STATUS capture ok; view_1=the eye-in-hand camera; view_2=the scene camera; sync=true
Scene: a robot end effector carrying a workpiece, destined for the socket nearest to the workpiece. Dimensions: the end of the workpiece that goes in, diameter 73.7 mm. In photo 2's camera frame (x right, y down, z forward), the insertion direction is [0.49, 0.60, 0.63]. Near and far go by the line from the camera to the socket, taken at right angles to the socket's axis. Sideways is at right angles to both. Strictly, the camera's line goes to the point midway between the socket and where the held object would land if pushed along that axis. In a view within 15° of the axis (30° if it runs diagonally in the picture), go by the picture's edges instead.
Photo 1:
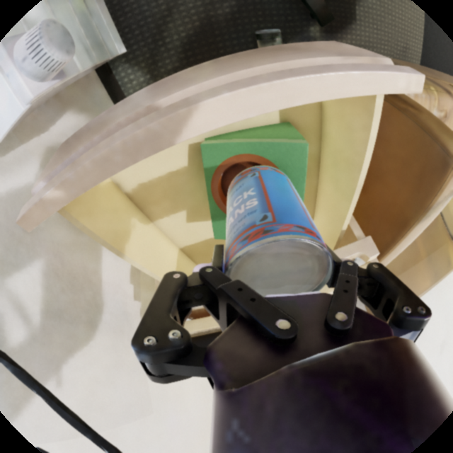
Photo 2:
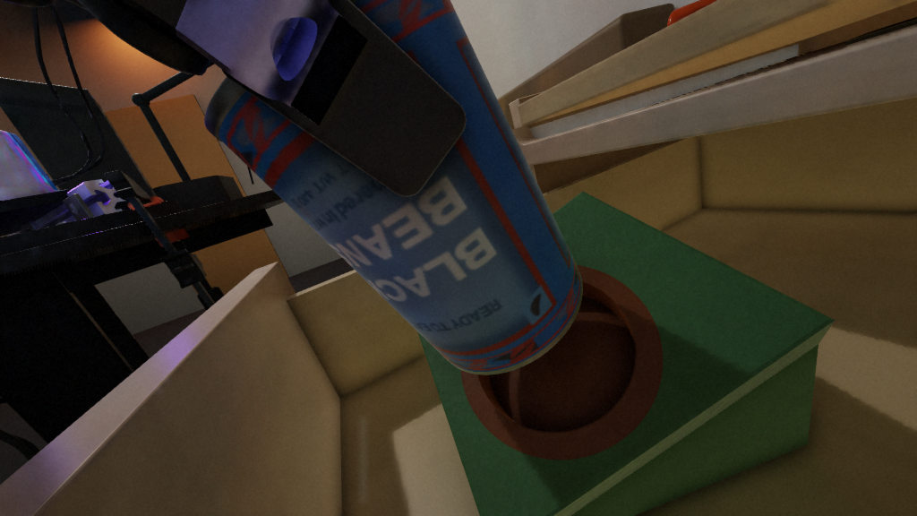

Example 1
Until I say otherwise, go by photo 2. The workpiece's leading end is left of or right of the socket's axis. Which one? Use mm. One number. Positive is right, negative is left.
-3.9
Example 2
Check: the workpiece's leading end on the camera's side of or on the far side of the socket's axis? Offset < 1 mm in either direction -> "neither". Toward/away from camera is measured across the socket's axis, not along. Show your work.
Photo 2: leading end at [502, 301], socket at [544, 342]
Photo 1: leading end at [260, 196], socket at [248, 190]
Let g be the gap along the axis, d the offset away from photo 2's camera, and s the offset to the right in photo 2
s ≈ -3.9 mm
In photo 2 it looks 25.3 mm out along the axis: 0.48 g + 0.88 d + 0.02 s = 25.3
In photo 1 it looks 2.9 mm out along the axis: 0.45 g - 0.23 d + 0.86 s = 2.9
Solving: g = 22.4 mm, d = 16.6 mm
So: Far side
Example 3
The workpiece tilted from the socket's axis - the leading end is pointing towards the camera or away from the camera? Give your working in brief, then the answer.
If it were straight, the workpiece would be seen about 39° from end-on
It's seen about 49° from end-on
Its back end leans 49 - 39 = 10° away from the camera, so its leading end points towards the camera
So: Towards
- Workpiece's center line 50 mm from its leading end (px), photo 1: [267, 224]
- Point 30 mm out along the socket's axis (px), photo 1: [245, 202]
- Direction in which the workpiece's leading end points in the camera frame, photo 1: [0.02, -0.61, 0.79]
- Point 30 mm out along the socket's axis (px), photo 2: [522, 312]
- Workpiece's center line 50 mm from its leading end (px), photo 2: [445, 221]
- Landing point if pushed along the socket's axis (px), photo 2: [520, 323]
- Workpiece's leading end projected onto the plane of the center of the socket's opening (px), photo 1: [261, 188]
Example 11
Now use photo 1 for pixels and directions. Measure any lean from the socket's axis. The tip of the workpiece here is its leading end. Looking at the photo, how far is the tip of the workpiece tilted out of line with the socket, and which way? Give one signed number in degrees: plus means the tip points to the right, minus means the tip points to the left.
-10°
